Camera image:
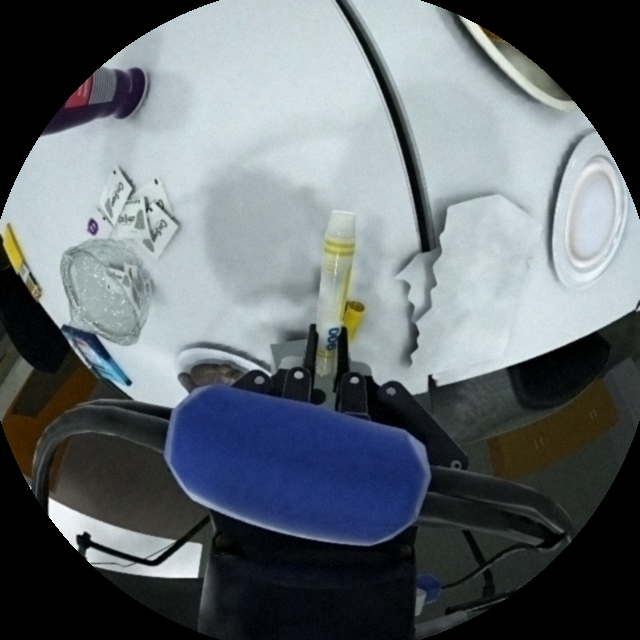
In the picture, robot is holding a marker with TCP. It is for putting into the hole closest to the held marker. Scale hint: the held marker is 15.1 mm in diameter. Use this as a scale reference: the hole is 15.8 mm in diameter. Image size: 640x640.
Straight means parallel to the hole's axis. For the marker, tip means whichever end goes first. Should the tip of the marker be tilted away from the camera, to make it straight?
Yes
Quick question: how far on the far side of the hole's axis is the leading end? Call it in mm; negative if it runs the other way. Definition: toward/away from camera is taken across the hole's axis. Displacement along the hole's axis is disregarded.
0
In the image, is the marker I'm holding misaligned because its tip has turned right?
Yes
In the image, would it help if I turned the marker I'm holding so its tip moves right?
No
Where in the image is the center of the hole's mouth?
[316, 396]
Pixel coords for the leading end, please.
[322, 375]
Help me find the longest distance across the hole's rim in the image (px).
19
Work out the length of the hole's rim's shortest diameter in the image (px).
16
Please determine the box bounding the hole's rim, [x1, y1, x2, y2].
[307, 388, 326, 405]
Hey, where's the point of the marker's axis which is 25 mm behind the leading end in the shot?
[325, 351]
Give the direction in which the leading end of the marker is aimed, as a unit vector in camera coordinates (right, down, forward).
[-0.08, 0.81, 0.59]
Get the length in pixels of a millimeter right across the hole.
1.2
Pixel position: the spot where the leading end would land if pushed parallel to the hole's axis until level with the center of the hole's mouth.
[316, 395]
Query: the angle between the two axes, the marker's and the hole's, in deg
8
